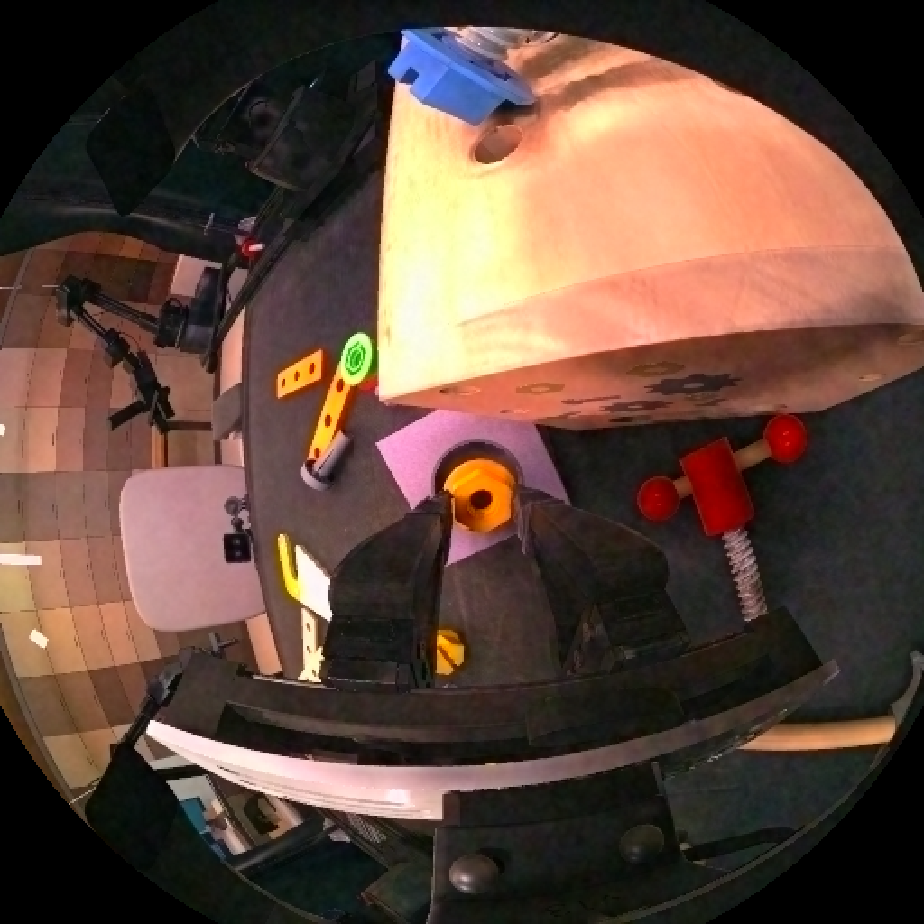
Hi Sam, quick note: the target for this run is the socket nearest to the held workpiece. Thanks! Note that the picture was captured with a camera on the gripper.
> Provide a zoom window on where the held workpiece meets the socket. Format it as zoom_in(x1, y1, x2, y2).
zoom_in(400, 400, 590, 590)
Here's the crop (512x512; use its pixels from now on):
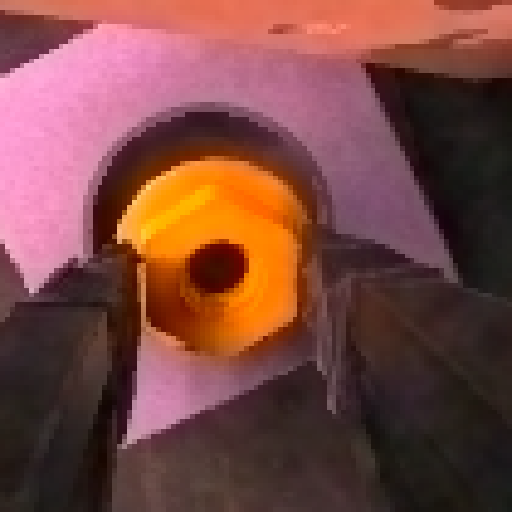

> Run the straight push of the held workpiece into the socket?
Not yet. Move the held workpiece 4.0 mm toward the top of the picture. Then slide it straight in.

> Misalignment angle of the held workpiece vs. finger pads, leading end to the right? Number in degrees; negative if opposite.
0.3

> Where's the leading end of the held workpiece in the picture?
(216, 257)

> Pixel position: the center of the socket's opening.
(208, 229)

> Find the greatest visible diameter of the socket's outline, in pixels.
235 px

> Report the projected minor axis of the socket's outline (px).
226 px

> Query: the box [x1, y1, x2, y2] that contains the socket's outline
[90, 112, 324, 340]

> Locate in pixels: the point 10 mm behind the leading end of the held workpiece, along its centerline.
(220, 275)

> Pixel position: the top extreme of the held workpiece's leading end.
(217, 156)

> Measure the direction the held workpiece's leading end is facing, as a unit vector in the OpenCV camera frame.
[-0.01, -0.20, 0.98]

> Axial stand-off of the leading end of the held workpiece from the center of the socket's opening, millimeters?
Can't tell exactly when looking along the axis: roughly 0 to 15 mm. A look from the side would settle it.

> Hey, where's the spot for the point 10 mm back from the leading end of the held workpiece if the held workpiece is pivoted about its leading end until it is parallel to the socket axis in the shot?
(218, 274)

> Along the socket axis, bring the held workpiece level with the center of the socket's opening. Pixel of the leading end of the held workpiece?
(215, 252)
